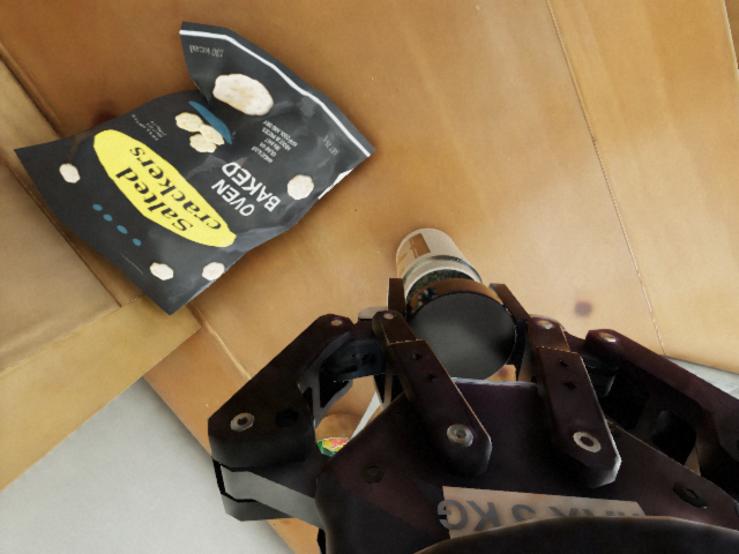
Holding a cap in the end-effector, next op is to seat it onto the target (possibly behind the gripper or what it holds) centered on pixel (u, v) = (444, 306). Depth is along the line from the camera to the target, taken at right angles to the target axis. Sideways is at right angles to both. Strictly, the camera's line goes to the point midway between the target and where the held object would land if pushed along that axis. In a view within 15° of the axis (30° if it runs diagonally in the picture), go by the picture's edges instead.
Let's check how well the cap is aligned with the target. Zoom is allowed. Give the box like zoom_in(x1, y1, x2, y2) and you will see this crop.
zoom_in(380, 230, 550, 400)
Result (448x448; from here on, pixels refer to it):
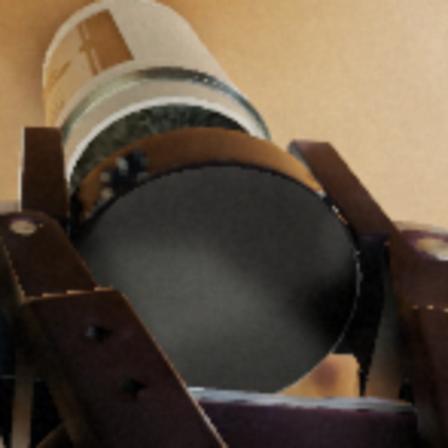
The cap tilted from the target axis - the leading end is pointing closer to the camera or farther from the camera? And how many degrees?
Closer, 4.4°
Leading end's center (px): [191, 253]
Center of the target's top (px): [170, 202]
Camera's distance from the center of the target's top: 16.5 cm
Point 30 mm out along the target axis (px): [200, 284]
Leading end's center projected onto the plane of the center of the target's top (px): [173, 205]
